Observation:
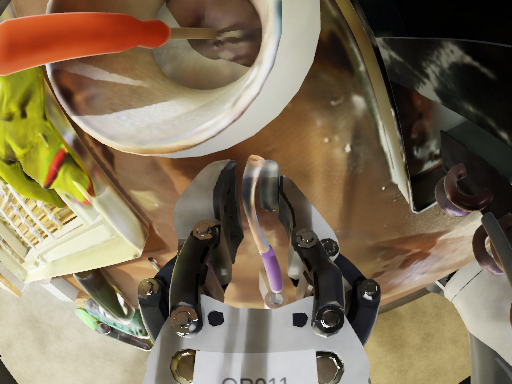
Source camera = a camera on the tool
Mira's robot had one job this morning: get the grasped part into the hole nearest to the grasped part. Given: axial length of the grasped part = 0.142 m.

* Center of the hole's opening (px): (276, 299)
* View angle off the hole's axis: 26.2°
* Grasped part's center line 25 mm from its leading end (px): (274, 274)

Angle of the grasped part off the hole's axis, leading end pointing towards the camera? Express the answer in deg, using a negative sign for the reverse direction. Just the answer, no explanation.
-2.6
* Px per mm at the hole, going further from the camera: 0.8
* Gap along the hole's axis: 21.5 mm
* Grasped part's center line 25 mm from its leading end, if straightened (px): (278, 273)
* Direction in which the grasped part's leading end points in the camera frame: [0.16, 0.77, 0.61]
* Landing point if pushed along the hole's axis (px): (275, 297)

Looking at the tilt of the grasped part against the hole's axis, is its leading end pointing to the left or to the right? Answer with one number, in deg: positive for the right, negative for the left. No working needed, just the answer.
7.9

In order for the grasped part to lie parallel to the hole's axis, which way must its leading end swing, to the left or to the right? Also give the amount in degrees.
7.9° left

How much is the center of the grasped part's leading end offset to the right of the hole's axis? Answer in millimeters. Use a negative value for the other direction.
-0.9

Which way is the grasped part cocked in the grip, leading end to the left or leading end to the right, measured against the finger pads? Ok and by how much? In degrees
6.8° right
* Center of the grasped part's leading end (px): (276, 287)
